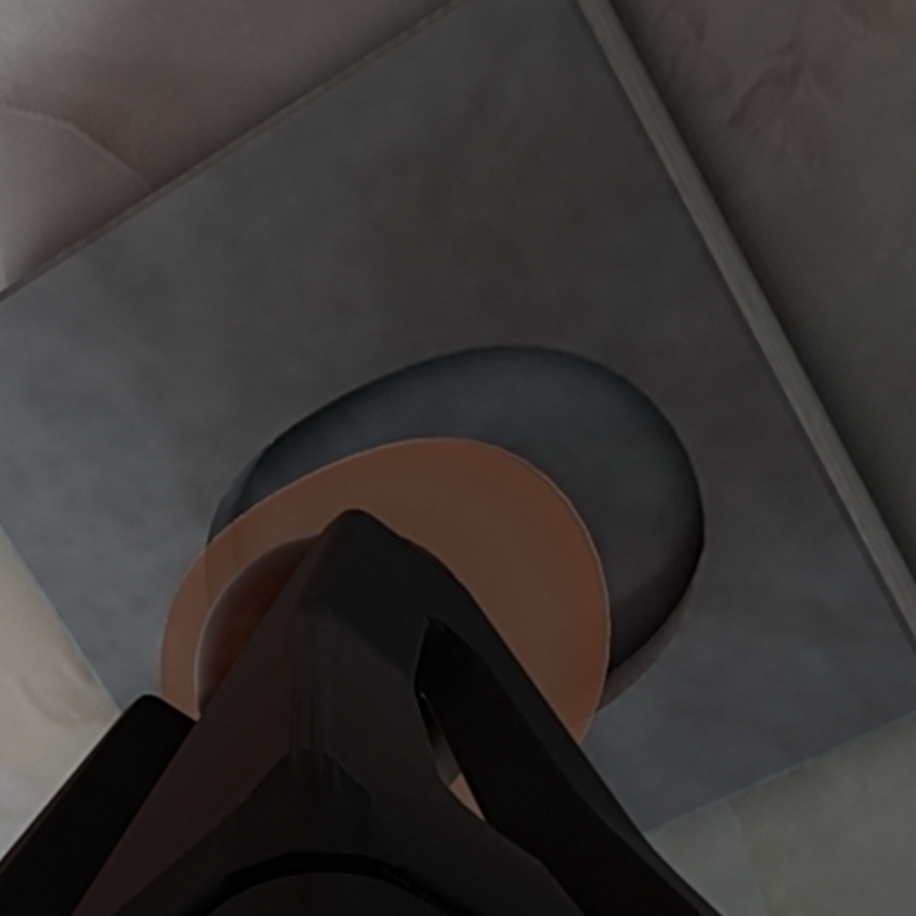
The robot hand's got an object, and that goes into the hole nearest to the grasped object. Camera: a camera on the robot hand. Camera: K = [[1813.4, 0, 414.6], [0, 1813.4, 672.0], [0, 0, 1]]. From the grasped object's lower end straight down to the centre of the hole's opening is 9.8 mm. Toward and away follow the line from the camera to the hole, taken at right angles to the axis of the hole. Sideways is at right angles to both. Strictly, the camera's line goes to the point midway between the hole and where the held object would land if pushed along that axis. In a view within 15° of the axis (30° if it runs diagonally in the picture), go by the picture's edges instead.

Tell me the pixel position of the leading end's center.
[372, 654]
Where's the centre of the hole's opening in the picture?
[446, 560]
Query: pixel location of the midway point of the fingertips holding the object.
[292, 648]
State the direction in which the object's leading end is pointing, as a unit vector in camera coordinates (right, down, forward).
[0.49, -0.03, 0.87]
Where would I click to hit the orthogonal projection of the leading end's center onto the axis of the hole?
[428, 590]
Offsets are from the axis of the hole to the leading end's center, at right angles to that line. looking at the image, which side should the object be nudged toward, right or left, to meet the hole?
right
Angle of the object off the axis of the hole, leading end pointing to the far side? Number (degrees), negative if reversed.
5.0
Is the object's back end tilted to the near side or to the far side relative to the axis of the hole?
near side
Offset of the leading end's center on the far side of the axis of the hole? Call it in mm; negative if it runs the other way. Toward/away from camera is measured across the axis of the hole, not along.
8.4
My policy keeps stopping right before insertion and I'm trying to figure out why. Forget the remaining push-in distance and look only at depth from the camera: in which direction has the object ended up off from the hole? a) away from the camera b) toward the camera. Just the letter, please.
a
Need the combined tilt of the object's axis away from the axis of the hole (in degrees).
25.6°
